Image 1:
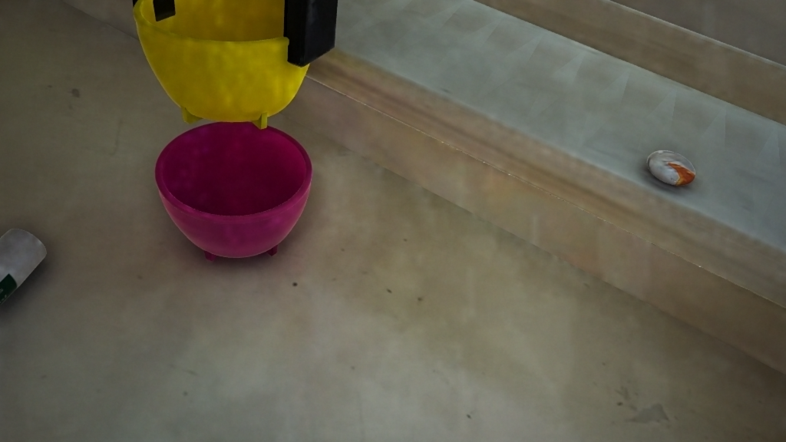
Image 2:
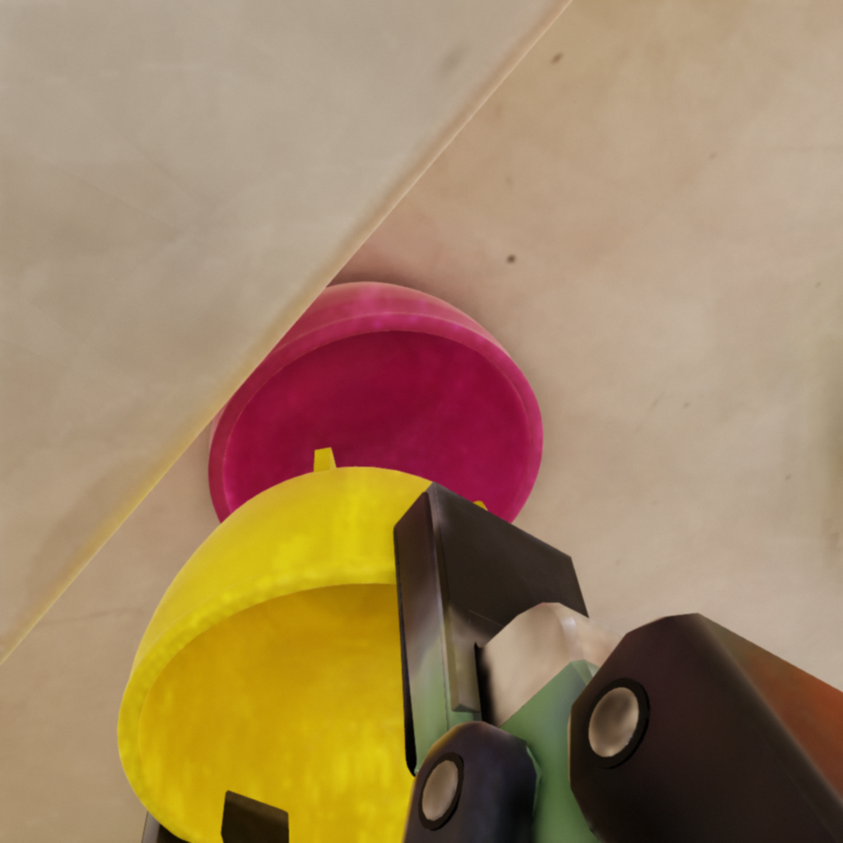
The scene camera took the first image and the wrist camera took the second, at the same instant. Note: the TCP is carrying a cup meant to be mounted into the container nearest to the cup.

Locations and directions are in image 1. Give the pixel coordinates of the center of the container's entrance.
(235, 165)
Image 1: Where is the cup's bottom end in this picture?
(233, 102)
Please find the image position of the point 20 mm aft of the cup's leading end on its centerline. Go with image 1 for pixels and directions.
(230, 50)
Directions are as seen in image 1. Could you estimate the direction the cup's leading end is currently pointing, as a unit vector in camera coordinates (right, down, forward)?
[-0.12, 0.78, 0.61]
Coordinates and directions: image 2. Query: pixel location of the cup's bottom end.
(353, 562)
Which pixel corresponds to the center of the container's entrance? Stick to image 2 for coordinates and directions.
(382, 470)
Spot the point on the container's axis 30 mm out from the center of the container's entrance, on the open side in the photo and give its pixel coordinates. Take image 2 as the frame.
(418, 586)
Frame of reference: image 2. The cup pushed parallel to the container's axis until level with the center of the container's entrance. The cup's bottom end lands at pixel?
(332, 474)
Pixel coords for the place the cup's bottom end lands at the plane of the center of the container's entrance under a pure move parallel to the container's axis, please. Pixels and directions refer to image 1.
(236, 151)
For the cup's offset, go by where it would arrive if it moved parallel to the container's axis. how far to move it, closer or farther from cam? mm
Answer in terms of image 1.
closer, 8.6 mm
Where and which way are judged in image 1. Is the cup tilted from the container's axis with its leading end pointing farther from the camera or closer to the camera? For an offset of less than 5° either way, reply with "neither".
Closer
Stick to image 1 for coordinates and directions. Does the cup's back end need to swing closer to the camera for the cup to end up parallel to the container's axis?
Yes
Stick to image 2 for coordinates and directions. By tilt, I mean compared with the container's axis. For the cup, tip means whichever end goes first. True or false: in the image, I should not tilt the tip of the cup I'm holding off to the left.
False
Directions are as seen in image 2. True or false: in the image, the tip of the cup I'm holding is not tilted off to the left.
True
